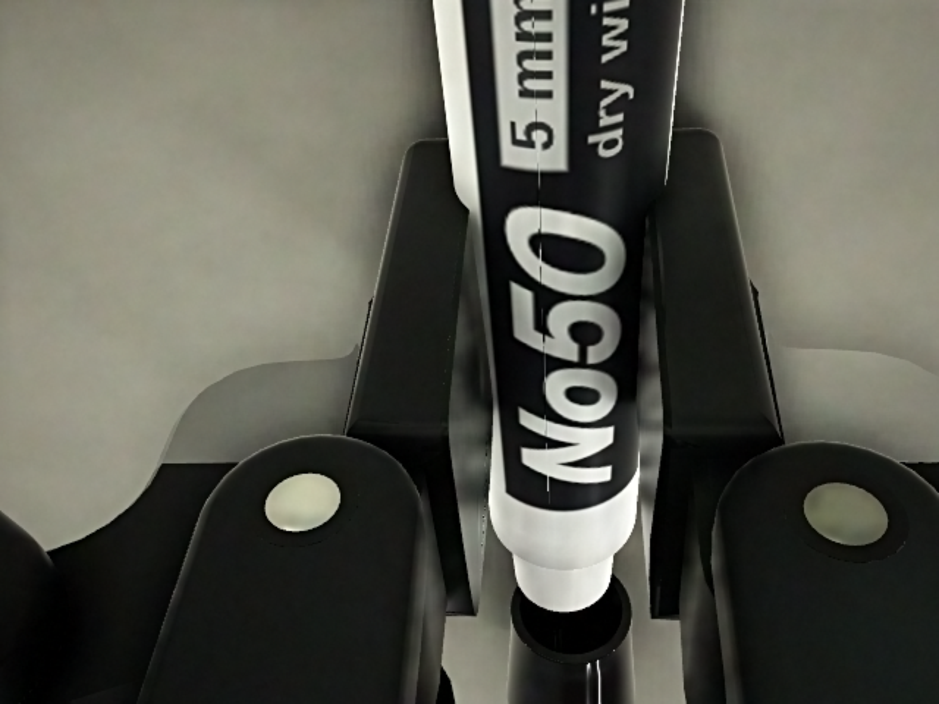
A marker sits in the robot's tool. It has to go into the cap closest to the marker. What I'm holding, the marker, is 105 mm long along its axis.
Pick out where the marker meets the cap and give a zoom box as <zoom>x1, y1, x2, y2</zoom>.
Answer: <zoom>330, 204, 830, 704</zoom>
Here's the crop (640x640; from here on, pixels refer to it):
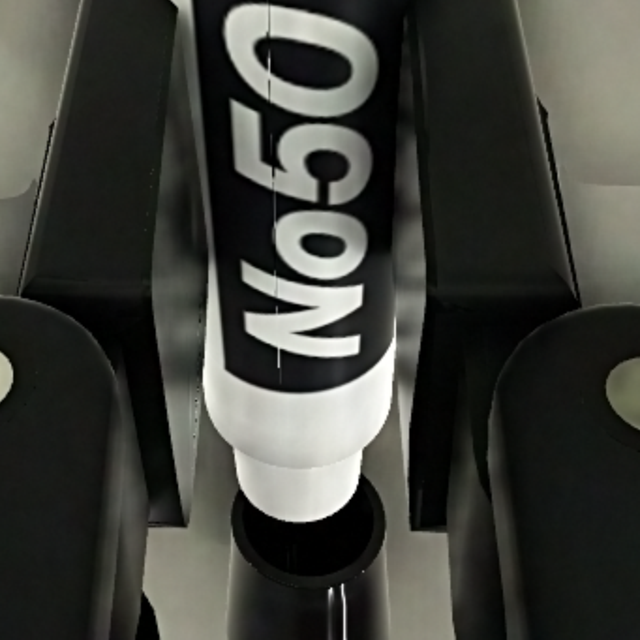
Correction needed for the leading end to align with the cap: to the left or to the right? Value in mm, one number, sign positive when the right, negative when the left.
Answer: +1.0
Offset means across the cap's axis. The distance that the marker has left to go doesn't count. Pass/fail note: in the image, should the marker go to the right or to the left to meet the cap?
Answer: To the right
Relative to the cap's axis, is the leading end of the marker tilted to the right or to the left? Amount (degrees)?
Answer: 0°
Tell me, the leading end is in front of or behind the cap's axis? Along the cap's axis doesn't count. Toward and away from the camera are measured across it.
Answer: behind
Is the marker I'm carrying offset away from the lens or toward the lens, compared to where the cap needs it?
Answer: It's offset away from the lens.
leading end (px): (297,467)
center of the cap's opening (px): (307,516)
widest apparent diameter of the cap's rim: 132 px
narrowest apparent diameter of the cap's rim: 115 px
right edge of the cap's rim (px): (374,517)
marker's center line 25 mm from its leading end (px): (296,298)
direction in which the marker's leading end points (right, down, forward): [0.08, 0.73, 0.68]
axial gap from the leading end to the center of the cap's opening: 6.3 mm
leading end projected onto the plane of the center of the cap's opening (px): (298,502)
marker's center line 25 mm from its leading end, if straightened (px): (296,299)
